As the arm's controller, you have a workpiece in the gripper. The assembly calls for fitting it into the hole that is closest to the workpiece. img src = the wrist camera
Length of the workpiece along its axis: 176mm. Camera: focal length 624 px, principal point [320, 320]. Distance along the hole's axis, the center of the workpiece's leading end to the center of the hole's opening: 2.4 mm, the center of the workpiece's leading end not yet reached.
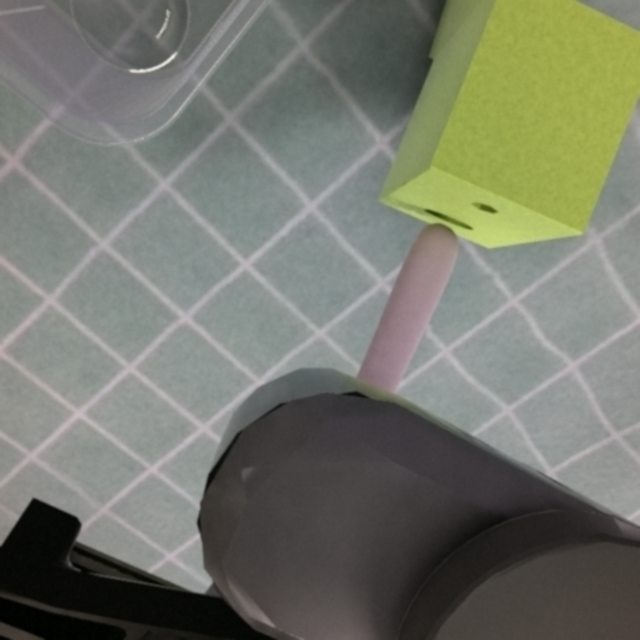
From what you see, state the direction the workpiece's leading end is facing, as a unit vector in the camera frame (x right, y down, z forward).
[0.43, -0.88, 0.21]
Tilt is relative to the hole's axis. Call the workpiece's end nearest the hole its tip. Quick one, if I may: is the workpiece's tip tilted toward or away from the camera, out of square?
Away
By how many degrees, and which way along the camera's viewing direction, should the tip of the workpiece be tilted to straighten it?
13.4° toward the camera
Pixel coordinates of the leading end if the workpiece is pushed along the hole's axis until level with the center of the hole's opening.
[448, 219]
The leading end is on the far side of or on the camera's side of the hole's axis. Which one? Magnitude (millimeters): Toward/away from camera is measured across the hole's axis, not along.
0 mm
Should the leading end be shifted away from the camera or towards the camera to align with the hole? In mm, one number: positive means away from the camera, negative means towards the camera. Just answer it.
0
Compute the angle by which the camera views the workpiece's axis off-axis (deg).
65.3°
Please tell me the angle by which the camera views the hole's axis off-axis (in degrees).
78.1°
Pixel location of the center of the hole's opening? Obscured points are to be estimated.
[448, 219]
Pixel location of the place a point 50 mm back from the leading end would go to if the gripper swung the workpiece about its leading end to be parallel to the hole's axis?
[391, 361]
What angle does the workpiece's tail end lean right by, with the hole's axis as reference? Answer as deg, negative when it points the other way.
-2.7
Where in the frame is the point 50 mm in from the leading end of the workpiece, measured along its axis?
[386, 355]
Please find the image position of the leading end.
[445, 225]
